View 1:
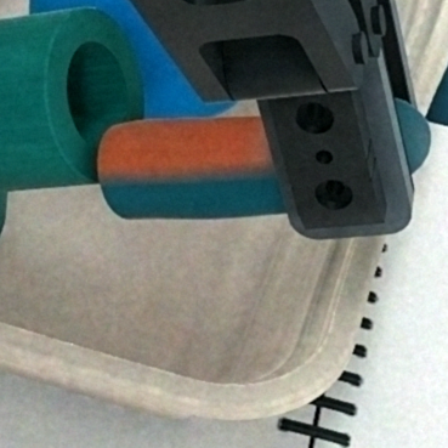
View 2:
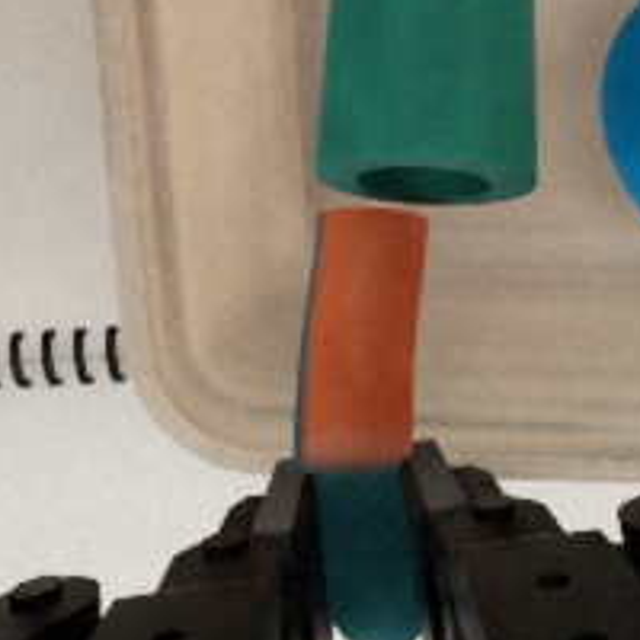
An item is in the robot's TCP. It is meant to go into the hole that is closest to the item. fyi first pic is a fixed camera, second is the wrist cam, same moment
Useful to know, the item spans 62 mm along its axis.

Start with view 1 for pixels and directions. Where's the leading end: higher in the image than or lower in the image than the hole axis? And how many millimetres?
15 mm lower
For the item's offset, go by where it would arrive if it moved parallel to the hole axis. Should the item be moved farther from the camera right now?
No
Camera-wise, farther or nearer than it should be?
Farther
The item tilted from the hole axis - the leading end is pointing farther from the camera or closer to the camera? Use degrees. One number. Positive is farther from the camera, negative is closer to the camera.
-1
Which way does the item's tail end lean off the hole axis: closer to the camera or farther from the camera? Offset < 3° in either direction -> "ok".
ok
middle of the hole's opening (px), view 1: (97, 94)
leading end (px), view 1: (123, 170)
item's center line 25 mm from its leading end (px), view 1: (238, 161)
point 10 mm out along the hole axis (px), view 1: (141, 89)
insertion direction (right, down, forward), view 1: [-0.87, 0.13, 0.47]
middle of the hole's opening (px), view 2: (424, 183)
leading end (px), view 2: (373, 216)
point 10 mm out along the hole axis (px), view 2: (421, 249)
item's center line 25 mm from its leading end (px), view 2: (365, 375)
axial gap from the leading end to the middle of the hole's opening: 3 mm
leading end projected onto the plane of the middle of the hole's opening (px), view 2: (374, 197)
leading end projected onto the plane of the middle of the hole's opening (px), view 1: (108, 171)
